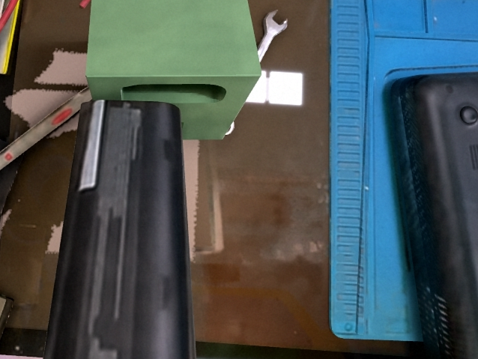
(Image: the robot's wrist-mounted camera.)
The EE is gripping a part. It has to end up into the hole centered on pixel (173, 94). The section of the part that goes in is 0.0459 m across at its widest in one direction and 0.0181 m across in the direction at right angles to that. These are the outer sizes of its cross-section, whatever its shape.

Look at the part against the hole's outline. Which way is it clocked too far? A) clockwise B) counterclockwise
A
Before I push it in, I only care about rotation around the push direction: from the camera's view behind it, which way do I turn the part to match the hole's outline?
Counterclockwise
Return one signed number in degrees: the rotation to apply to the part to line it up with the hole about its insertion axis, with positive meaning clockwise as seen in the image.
-2
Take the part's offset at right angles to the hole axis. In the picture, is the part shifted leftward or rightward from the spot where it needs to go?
It's shifted leftward.
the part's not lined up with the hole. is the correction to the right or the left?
to the right
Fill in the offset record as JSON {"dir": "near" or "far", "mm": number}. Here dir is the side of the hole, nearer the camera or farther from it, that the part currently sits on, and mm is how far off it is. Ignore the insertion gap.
{"dir": "far", "mm": 9}
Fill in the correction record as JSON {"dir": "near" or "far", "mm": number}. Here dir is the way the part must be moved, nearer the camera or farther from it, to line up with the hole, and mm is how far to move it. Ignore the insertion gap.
{"dir": "near", "mm": 9}
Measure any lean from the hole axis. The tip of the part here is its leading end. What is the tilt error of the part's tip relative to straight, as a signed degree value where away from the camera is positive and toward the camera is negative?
+9°
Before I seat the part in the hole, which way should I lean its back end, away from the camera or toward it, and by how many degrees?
Away from the camera, by 9 degrees.
